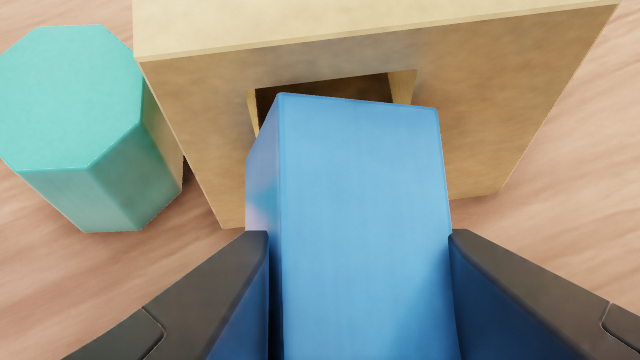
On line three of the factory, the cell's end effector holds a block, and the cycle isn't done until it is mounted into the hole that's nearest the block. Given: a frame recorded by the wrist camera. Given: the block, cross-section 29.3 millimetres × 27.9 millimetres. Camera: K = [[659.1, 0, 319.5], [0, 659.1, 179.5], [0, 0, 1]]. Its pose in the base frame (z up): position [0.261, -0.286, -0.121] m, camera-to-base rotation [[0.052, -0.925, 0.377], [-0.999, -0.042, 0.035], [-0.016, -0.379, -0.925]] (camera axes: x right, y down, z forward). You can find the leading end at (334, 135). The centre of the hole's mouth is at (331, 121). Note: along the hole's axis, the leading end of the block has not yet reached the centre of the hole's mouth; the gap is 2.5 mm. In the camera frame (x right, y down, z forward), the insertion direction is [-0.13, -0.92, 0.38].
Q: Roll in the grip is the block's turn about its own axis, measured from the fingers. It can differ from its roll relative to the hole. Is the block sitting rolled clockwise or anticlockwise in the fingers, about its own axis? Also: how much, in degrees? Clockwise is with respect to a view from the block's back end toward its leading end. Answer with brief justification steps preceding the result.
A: Across its leading end, its midline runs from (259, 128) to (404, 141)
Square in the fingers, that would run from (257, 137) to (409, 132)
So it's rolled about 15° clockwise
So: 15° clockwise

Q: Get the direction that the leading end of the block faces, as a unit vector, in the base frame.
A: [1.00, 0.10, 0.02]

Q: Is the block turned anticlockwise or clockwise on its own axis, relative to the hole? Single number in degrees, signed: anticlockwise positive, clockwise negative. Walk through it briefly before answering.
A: Across its leading end, its midline runs from (259, 128) to (404, 141)
Matched to the hole, that would run from (258, 138) to (410, 131)
So it's rolled about 18° clockwise
So: -18

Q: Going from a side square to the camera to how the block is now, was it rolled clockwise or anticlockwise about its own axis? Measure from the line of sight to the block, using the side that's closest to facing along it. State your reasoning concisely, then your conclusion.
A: Across its leading end, its midline runs from (259, 128) to (404, 141)
Square to the camera, that would run from (258, 139) to (410, 130)
So it's rolled about 19° clockwise
So: clockwise

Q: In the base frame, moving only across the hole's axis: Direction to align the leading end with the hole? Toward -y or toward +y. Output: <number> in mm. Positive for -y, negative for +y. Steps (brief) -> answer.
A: Move to the right ≈ 0.0 mm, along [0.18, -0.98, 0.07]
Move further from the camera ≈ -0.6 mm, along [0.01, -0.07, -1.00]
y: 0.0 × -0.98 + -0.6 × -0.07 = 0.0 mm
So: 0.0

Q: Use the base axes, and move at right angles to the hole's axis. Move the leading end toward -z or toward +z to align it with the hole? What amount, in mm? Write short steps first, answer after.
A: Move to the right ≈ 0.0 mm, along [0.18, -0.98, 0.07]
Move further from the camera ≈ -0.6 mm, along [0.01, -0.07, -1.00]
z: 0.0 × 0.07 + -0.6 × -1.0 = 0.6 mm
So: 0.6 mm +z

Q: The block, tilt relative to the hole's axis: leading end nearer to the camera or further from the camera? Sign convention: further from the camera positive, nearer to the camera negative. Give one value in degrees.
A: -1

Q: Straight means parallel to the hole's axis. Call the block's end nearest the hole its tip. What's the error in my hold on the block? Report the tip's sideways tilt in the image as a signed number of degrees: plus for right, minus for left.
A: 5°

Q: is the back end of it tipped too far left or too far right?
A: left
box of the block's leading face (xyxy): [244, 89, 438, 169]
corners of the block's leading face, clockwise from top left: (277, 89), (438, 105), (376, 169), (244, 160)
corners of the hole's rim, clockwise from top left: (243, 90), (418, 68), (401, 146), (262, 164)
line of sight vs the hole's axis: 63°
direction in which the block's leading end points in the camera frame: [-0.04, -0.93, 0.36]
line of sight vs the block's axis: 65°
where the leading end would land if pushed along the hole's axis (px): (332, 122)
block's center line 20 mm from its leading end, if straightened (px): (350, 238)
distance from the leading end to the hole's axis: 0.6 mm
